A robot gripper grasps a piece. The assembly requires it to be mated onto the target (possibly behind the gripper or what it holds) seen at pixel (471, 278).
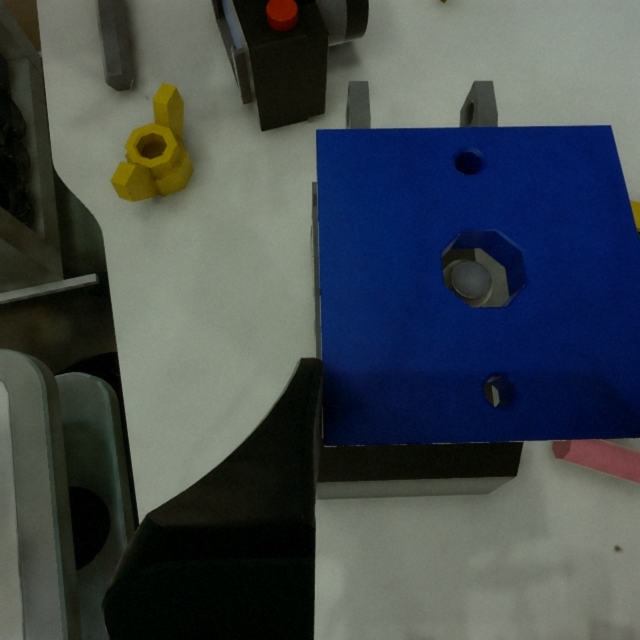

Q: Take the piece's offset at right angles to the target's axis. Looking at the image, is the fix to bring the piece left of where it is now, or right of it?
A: The fix is to bring it right.

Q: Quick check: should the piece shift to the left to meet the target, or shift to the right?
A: It should shift to the right.

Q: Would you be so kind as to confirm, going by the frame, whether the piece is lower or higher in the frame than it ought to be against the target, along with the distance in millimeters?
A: Lower, 2.3 mm

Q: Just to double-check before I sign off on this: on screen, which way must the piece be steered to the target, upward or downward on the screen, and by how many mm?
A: Upward, 2.3 mm

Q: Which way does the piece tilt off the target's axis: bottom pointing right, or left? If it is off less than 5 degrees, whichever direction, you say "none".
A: none

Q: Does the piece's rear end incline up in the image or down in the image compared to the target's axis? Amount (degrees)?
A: Up, 1 degree
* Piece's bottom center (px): [469, 283]
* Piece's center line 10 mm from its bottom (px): [481, 270]
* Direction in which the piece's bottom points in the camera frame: [-0.01, 0.28, 0.96]
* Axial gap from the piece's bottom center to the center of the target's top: 1.8 mm
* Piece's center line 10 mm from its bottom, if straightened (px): [481, 271]
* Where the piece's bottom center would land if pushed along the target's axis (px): [467, 285]
